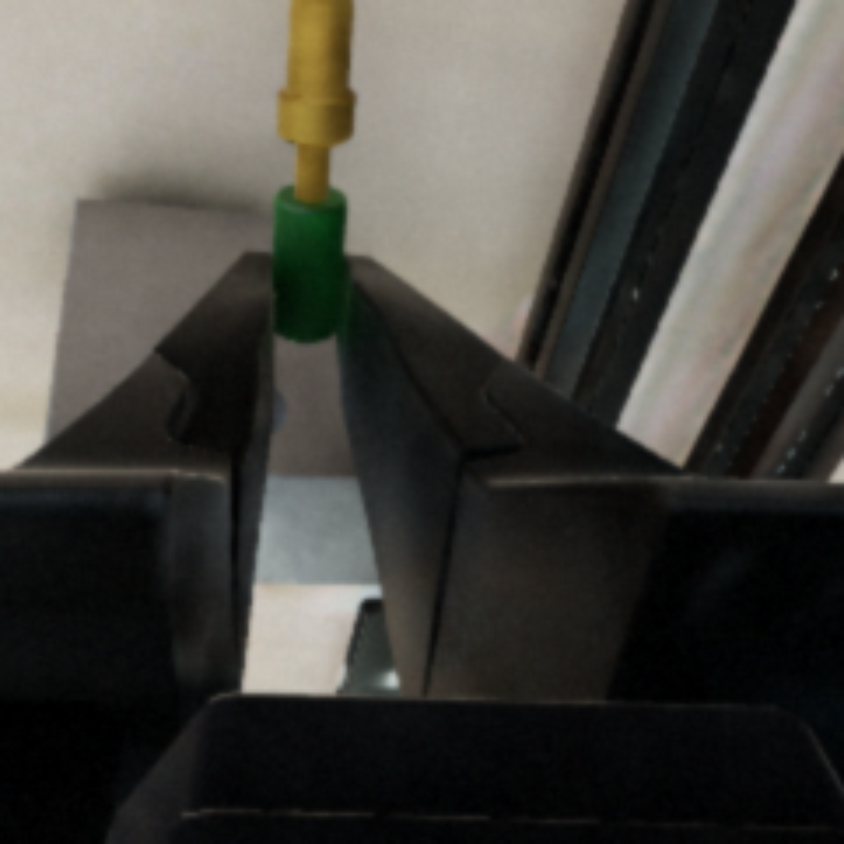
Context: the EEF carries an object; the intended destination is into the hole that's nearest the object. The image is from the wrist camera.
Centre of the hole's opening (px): (245, 404)
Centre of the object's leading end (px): (303, 326)
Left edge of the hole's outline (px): (203, 393)
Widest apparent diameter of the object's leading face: 69 px
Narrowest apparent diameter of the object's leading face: 37 px
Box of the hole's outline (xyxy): [202, 374, 287, 437]
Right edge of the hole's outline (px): (287, 416)
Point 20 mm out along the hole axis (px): (269, 307)
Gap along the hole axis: 22.3 mm
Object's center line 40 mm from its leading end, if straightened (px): (379, 56)
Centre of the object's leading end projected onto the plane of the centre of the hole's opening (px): (272, 437)
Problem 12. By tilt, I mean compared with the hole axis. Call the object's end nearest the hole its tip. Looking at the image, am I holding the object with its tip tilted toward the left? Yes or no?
No
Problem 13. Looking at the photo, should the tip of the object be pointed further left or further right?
It should be pointed further left.
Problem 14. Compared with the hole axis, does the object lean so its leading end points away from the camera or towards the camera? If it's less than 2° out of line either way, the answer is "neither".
Towards
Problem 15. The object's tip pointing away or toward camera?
toward
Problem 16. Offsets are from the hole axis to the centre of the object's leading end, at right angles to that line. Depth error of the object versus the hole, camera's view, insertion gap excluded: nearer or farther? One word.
nearer
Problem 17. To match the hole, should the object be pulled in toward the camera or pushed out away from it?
Pushed out
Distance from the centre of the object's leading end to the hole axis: 7.6 mm
